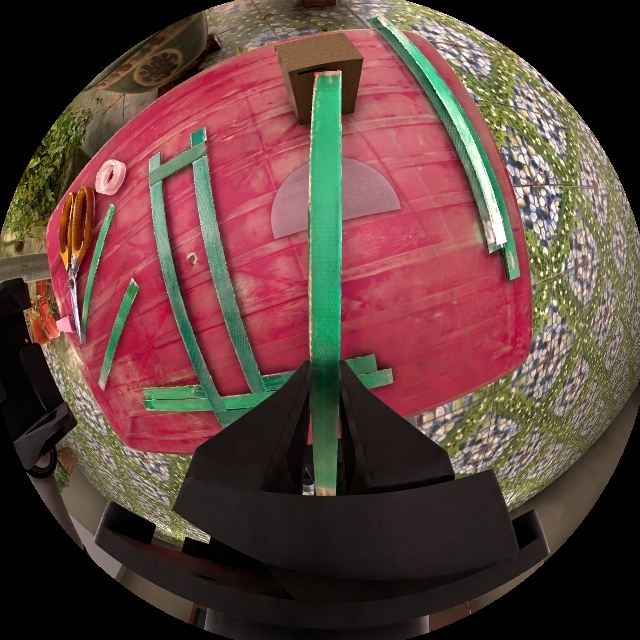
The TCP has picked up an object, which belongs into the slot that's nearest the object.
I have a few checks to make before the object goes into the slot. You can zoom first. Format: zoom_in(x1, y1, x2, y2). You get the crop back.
zoom_in(260, 30, 380, 150)
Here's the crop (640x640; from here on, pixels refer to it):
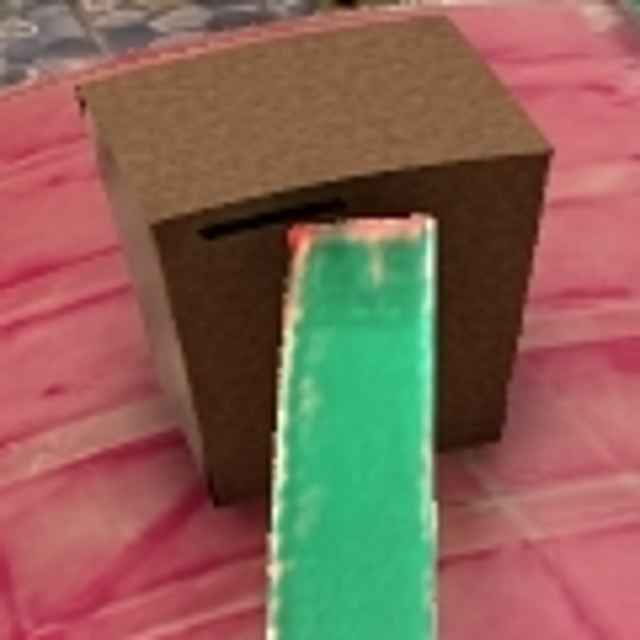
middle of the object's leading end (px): (361, 223)
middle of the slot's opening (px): (272, 218)
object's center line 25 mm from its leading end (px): (365, 364)
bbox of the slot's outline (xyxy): [197, 199, 347, 238]
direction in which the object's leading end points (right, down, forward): [0.00, -0.97, -0.24]
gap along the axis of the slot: 4.9 mm
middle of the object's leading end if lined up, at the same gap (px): (286, 241)
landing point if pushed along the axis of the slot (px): (346, 199)

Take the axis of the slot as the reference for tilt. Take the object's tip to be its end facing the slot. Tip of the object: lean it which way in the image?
Left

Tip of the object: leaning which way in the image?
Right

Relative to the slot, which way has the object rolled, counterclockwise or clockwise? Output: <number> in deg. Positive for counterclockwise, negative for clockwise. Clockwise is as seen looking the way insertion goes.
6

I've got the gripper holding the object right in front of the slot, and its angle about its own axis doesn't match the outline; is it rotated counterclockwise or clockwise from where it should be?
It's rotated 6° counterclockwise from where it should be.

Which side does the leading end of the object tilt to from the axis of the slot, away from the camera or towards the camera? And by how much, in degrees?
7° away
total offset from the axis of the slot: 8.5 mm
